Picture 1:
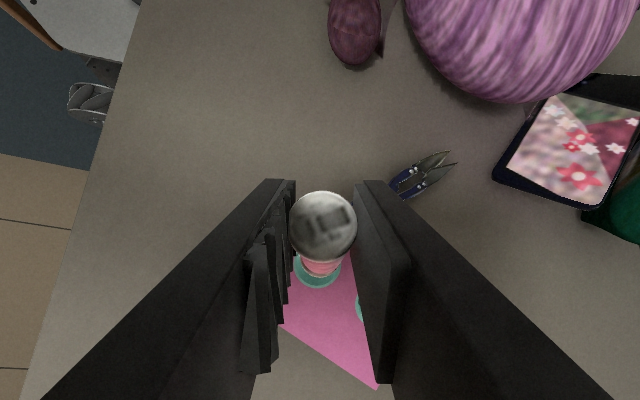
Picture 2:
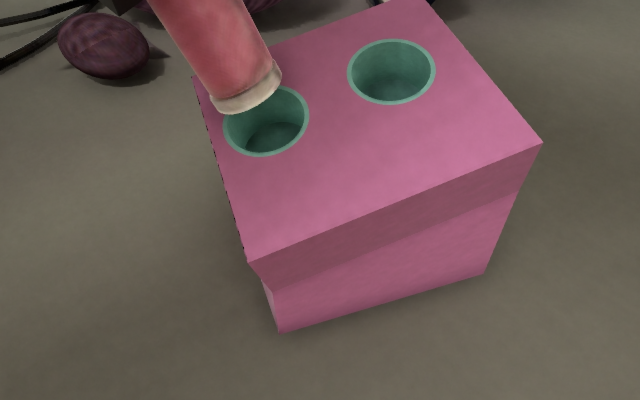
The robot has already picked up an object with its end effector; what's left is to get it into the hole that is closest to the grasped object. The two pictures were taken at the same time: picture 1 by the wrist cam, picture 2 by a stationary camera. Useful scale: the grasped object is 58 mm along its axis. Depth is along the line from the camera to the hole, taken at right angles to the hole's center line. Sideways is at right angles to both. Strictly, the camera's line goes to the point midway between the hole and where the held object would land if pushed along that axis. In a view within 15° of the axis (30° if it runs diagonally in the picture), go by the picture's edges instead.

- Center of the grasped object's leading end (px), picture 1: x=320, y=255
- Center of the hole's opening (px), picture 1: x=317, y=263
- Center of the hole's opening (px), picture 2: x=265, y=119
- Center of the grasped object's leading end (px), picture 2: x=249, y=91
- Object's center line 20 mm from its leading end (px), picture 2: x=209, y=24
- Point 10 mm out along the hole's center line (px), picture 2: x=255, y=94
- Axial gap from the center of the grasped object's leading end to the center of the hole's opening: 6 mm
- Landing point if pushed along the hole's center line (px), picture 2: x=255, y=105
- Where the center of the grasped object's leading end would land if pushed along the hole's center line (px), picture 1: x=321, y=253
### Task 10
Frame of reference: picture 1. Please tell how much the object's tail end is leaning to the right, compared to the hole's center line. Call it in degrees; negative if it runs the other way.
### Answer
+4
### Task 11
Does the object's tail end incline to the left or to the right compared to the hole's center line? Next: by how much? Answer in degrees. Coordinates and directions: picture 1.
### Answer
Right, 4°
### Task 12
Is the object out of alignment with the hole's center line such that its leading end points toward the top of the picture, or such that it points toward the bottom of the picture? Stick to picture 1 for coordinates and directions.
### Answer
Down
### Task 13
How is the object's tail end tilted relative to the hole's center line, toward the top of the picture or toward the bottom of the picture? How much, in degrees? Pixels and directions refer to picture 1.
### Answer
Up, 22°
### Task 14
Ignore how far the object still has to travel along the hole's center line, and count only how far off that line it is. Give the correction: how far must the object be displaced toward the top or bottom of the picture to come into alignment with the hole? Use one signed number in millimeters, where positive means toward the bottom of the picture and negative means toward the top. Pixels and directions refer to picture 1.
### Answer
+6 mm
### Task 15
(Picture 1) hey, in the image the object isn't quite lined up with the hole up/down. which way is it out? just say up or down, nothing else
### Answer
up
